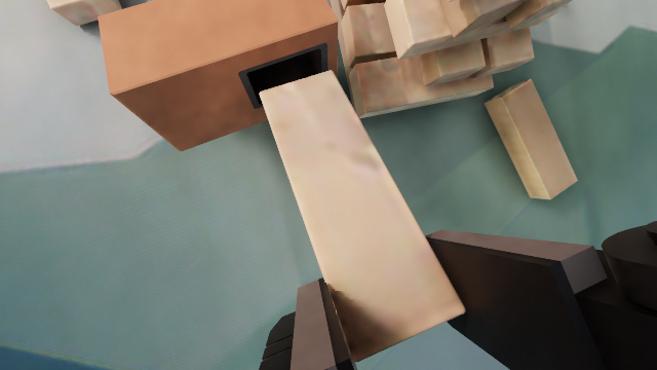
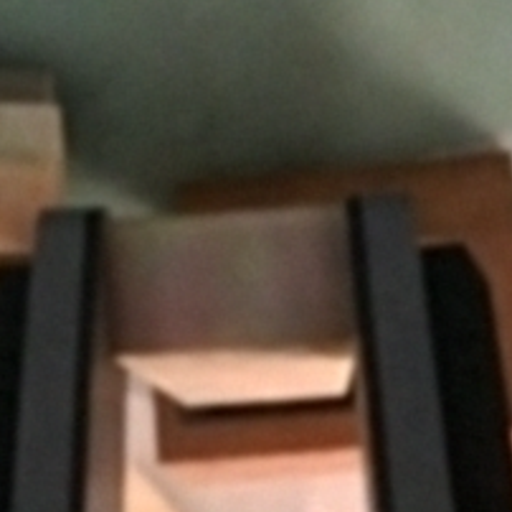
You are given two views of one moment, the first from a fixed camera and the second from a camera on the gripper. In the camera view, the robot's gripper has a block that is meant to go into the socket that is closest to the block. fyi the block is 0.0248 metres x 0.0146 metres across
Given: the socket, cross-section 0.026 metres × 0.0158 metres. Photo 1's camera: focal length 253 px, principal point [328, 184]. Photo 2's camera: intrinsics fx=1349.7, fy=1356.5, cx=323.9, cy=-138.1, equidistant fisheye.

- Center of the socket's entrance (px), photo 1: [288, 78]
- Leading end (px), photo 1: [299, 96]
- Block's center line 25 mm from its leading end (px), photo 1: [324, 153]
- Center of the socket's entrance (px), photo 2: [270, 362]
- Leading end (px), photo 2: [260, 353]
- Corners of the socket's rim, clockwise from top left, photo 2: [186, 322], [346, 307], [356, 402], [192, 417]
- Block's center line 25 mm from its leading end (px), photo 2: [252, 335]
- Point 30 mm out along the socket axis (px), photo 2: [252, 323]
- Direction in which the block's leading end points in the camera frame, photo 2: [0.00, 0.44, 0.90]
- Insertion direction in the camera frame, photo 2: [0.05, 0.53, 0.85]
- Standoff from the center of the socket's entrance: 9 mm
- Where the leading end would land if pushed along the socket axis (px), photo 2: [265, 364]
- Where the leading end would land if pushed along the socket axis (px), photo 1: [289, 77]
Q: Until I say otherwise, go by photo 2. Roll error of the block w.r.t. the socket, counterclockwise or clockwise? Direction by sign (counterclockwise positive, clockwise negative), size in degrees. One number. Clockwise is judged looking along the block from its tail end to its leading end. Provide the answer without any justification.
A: -1
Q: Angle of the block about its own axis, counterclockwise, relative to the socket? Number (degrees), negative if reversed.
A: -1
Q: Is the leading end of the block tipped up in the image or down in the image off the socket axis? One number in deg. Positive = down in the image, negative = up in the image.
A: -5
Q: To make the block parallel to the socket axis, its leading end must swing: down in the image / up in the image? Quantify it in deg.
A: 5° down
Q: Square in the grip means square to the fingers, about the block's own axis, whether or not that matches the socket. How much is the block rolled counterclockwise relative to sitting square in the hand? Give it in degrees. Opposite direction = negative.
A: 1
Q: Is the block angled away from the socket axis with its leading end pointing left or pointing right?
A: Left
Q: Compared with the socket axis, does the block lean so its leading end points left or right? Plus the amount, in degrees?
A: 3° left
